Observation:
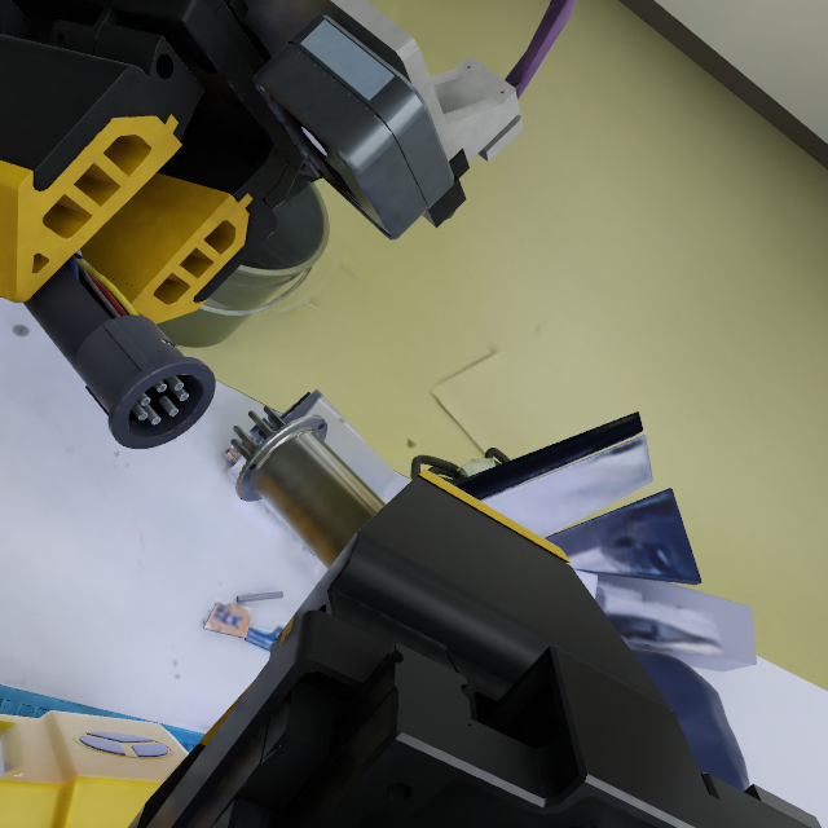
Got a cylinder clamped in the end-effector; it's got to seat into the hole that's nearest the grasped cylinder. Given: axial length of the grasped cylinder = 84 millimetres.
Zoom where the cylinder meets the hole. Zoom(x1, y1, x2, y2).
zoom(50, 290, 420, 660)
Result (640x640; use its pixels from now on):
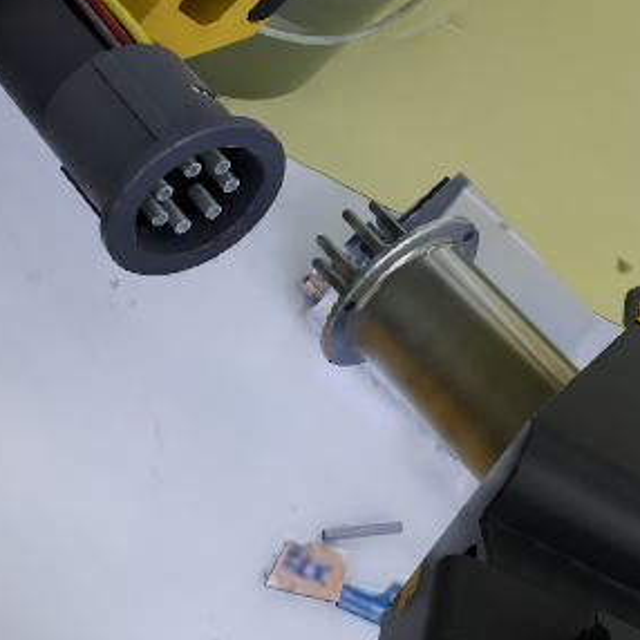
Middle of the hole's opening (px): (201, 203)
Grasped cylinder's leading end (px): (346, 233)
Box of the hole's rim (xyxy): [135, 148, 262, 255]
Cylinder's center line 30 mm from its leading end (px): (477, 370)
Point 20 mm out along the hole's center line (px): (275, 291)
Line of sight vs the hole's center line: 55.1 deg
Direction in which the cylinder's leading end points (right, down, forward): [-0.69, -0.65, 0.31]
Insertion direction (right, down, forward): [-0.67, -0.65, 0.37]
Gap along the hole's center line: 18.5 mm
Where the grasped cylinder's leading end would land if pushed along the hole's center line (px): (277, 156)
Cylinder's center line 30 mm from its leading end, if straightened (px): (469, 371)
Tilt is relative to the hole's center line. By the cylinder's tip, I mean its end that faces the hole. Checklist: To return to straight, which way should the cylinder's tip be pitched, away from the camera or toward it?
The tip should be pitched 3.3° away from the camera.
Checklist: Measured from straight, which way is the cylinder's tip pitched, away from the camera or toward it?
The tip is pitched 3.3° toward the camera.
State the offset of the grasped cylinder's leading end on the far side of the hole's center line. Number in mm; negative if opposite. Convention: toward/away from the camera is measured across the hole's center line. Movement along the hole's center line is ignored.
+2.7
